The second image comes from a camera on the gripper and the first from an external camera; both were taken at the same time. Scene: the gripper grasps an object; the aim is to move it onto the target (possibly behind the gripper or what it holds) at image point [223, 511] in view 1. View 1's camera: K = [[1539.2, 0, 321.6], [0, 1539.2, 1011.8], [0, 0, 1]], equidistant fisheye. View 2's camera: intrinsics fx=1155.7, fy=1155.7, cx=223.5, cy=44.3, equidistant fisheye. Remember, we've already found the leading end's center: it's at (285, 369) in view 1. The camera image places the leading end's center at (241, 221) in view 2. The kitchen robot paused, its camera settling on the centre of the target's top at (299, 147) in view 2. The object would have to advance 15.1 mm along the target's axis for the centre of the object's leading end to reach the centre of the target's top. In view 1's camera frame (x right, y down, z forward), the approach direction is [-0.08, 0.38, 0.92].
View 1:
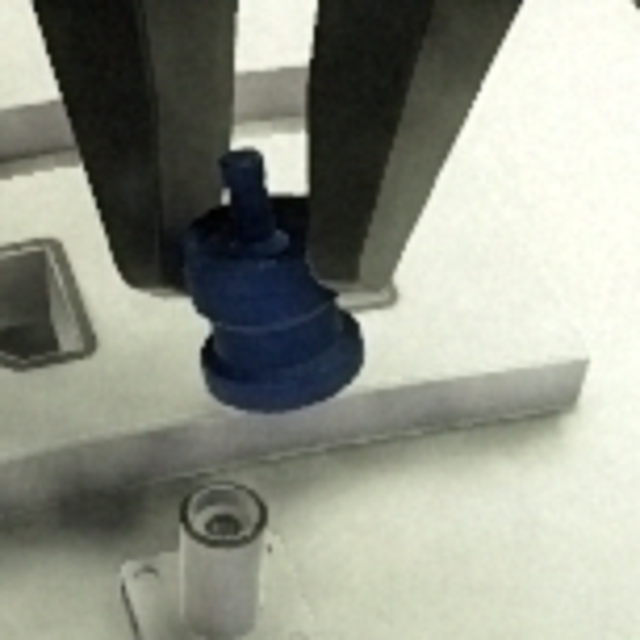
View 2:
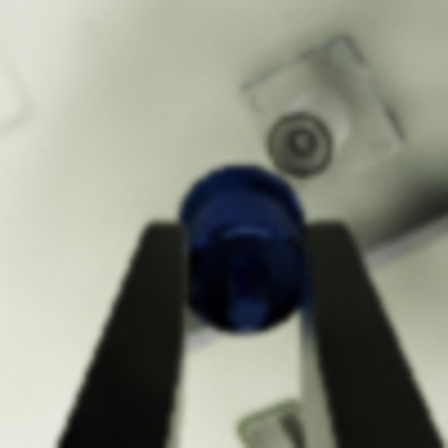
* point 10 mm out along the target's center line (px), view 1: (226, 440)
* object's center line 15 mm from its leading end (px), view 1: (255, 225)
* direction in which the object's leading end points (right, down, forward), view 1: [0.15, 0.53, 0.83]
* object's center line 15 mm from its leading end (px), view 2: (245, 282)
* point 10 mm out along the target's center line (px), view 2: (284, 167)
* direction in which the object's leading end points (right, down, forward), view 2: [-0.02, -0.28, 0.96]
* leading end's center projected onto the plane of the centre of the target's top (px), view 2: (268, 185)
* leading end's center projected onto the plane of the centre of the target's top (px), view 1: (276, 480)
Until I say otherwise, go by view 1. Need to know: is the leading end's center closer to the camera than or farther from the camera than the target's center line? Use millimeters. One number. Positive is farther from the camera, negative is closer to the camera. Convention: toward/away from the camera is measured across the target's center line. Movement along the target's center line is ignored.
4.4
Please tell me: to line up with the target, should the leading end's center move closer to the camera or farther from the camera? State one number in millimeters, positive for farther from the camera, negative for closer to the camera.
-4.4
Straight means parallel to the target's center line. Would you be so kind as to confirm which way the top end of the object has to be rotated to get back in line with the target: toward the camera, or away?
Toward
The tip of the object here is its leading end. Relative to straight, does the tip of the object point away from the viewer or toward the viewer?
toward
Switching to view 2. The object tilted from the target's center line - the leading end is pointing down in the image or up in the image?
up
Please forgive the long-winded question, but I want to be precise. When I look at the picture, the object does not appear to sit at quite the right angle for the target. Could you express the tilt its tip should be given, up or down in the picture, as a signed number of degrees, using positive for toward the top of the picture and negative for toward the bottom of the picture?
-7°
